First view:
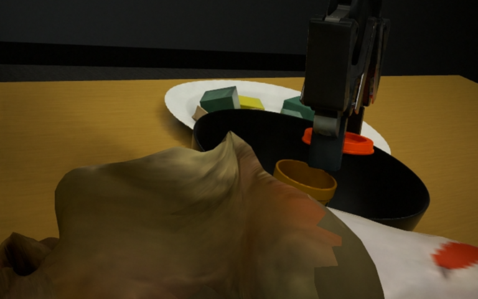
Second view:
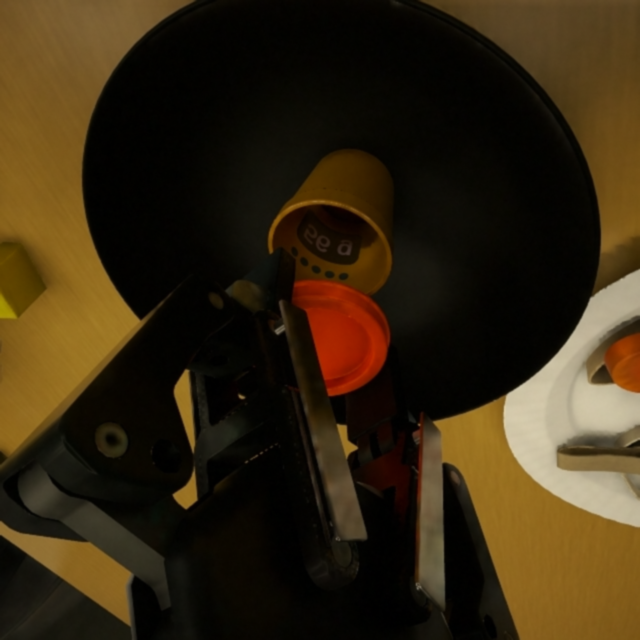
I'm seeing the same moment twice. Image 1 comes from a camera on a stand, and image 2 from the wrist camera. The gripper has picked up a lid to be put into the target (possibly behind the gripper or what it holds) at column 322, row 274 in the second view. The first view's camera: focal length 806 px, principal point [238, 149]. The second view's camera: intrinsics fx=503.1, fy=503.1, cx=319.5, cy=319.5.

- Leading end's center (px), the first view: [337, 146]
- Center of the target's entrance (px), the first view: [311, 160]
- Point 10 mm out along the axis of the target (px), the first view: [315, 147]
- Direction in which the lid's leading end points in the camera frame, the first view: [-0.17, 0.97, 0.18]
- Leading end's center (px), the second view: [316, 336]
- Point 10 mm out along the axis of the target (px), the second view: [316, 293]
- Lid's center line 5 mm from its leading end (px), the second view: [316, 346]
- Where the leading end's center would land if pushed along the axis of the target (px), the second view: [323, 314]
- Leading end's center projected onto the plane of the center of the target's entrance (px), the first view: [332, 161]
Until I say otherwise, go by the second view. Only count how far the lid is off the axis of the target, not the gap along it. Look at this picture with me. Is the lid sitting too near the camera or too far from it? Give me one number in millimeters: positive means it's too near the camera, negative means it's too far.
-17.8 mm
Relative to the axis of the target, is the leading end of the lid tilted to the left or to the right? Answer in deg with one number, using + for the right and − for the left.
-11
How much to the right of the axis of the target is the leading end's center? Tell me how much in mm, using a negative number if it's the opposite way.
4.6
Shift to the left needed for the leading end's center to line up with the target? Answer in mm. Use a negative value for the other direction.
4.6
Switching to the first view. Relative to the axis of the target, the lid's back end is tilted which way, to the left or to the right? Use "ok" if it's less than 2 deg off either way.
Left
